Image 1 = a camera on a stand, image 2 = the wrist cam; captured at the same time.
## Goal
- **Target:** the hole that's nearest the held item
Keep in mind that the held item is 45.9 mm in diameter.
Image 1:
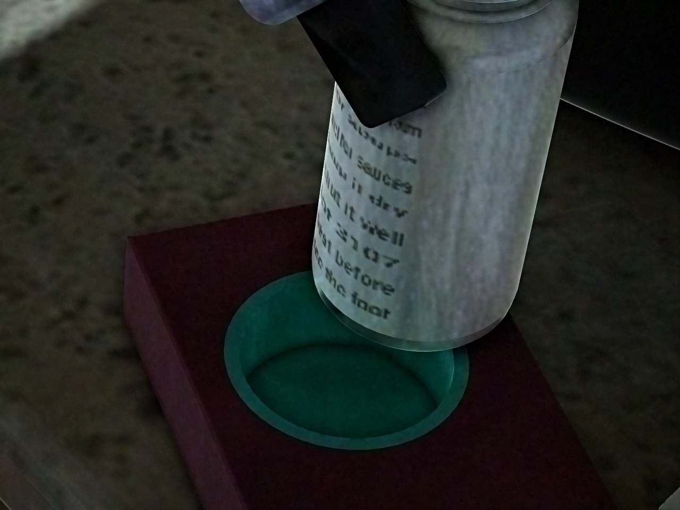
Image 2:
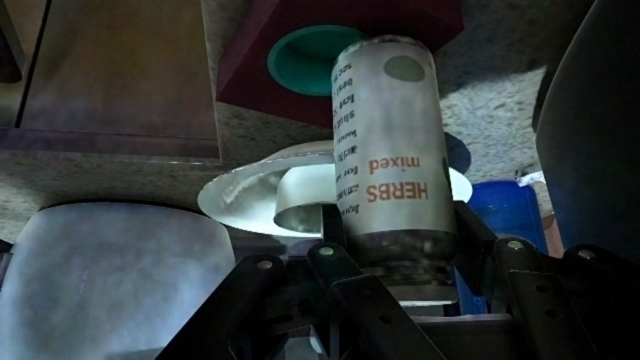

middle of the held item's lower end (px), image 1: (412, 282)
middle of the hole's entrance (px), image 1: (346, 356)
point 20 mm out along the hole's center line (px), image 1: (356, 291)
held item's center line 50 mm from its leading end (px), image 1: (442, 116)
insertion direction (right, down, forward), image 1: [-0.10, 0.71, 0.70]
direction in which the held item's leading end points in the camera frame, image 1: [-0.10, 0.70, 0.71]
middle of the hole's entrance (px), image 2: (324, 65)
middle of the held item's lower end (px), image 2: (381, 64)
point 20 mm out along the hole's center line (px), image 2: (326, 102)
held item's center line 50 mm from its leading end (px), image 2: (390, 165)
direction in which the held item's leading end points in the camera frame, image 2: [-0.02, -0.94, 0.34]
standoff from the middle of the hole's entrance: 2.1 mm
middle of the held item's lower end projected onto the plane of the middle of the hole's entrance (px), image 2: (380, 60)
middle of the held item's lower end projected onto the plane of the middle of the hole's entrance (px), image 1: (411, 289)

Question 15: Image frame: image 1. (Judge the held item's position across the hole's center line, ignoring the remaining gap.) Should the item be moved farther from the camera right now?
No

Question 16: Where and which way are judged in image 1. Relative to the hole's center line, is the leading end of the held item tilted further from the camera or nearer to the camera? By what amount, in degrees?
further, 1°

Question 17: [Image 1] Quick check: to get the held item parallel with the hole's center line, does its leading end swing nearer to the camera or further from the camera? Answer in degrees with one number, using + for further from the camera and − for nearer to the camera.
-1

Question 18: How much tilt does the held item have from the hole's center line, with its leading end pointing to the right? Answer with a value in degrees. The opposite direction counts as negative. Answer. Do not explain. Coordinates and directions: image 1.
-1

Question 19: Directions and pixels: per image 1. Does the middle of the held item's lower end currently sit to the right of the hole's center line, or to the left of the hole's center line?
right
